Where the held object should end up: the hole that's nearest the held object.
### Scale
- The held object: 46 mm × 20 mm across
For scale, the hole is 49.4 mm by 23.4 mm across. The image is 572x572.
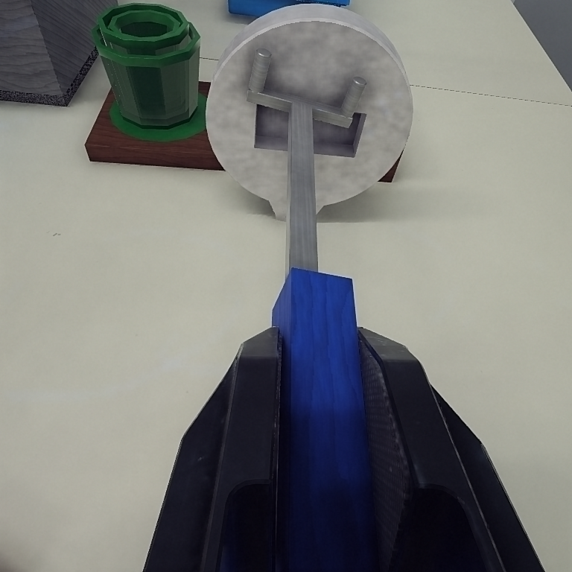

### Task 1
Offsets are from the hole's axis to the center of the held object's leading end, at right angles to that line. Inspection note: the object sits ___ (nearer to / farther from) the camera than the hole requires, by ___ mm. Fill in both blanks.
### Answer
Nearer to, 22 mm
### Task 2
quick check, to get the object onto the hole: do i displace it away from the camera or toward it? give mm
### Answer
away from the camera, 22 mm
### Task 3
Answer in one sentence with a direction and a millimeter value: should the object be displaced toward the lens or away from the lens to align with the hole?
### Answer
It should be displaced 22 mm away from the lens.
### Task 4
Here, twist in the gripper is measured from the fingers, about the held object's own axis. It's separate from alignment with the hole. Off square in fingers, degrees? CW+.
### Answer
+15°
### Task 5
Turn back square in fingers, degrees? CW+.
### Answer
-15°
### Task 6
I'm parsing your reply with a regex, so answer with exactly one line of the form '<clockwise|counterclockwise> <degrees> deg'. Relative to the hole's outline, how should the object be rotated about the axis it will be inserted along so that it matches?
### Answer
counterclockwise 10 deg
